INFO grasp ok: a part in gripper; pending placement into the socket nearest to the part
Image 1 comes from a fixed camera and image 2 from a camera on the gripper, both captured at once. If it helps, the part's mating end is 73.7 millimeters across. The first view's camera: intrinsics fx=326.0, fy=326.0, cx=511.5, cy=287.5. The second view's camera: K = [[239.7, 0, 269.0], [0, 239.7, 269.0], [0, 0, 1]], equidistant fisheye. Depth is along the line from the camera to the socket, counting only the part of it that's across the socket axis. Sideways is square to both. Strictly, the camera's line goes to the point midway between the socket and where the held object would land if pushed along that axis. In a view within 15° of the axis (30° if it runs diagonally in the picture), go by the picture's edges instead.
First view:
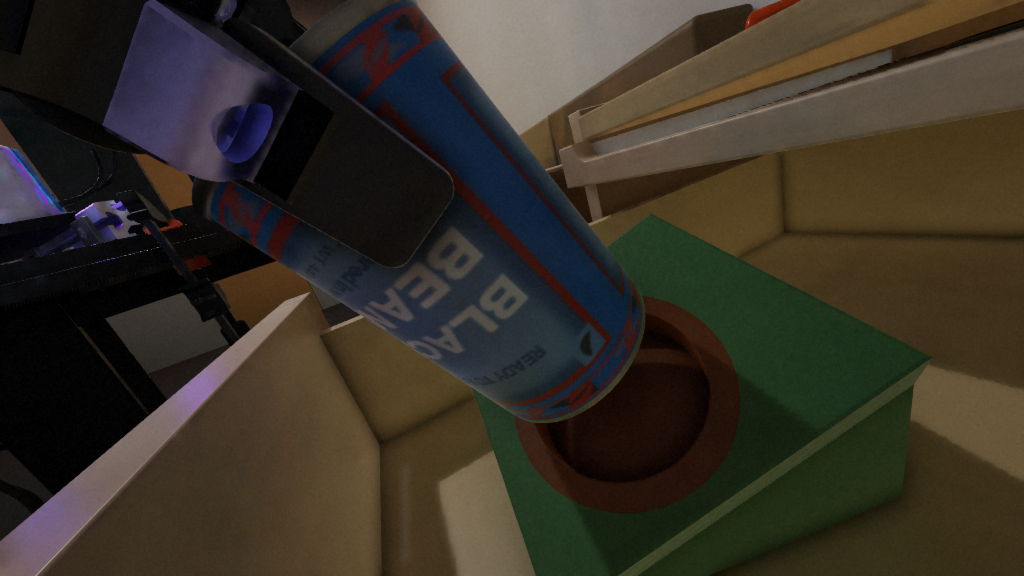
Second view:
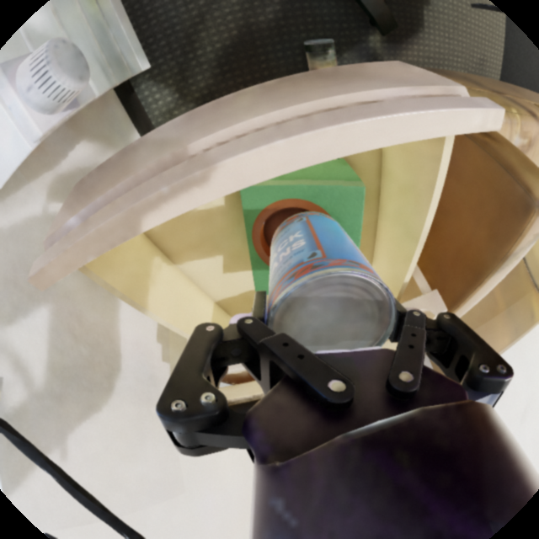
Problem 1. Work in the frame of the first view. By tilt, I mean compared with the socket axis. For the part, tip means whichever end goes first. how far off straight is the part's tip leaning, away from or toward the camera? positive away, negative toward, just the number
-10.9°
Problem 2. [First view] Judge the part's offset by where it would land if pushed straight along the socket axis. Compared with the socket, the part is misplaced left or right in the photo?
Left
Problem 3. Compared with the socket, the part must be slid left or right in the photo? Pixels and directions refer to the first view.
Right
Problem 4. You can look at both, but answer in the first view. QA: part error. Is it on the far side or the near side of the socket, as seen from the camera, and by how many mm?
Far side, 16.7 mm
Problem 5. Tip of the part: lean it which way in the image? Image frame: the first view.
Left
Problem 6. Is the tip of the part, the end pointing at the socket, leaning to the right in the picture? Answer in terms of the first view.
Yes
